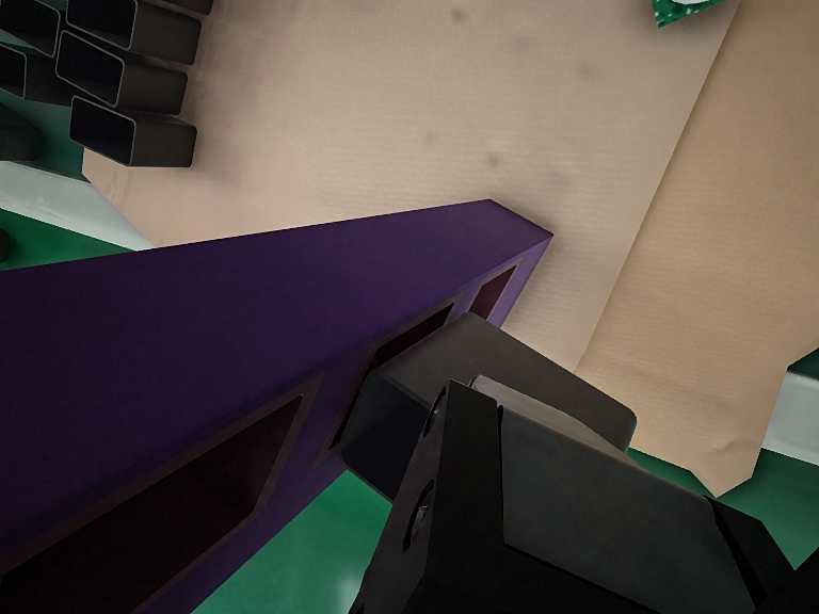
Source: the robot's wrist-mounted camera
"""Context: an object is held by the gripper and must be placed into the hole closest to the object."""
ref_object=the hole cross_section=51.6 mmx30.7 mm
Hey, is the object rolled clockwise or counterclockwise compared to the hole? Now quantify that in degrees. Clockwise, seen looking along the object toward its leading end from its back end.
5.1° counterclockwise
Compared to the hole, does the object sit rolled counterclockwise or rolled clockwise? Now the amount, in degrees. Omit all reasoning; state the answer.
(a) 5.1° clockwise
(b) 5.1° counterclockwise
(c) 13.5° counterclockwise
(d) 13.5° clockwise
b
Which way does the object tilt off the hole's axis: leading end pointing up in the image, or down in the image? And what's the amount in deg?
0.6° up
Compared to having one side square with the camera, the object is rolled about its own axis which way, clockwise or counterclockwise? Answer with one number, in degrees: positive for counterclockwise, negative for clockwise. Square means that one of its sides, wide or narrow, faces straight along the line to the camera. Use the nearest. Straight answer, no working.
+34.2
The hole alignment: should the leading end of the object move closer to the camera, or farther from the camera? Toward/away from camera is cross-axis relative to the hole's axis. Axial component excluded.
farther
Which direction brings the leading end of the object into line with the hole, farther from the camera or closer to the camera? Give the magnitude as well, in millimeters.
5 mm farther
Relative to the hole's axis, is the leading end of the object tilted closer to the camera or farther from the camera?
farther
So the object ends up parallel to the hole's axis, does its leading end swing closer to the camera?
yes
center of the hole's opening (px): (398, 368)
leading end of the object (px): (404, 374)
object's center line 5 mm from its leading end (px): (420, 385)
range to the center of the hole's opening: 15.6 cm
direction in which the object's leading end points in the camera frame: [-0.80, -0.51, 0.31]
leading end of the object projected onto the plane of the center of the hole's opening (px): (394, 367)
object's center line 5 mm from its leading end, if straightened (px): (420, 385)
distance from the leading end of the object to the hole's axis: 5 mm
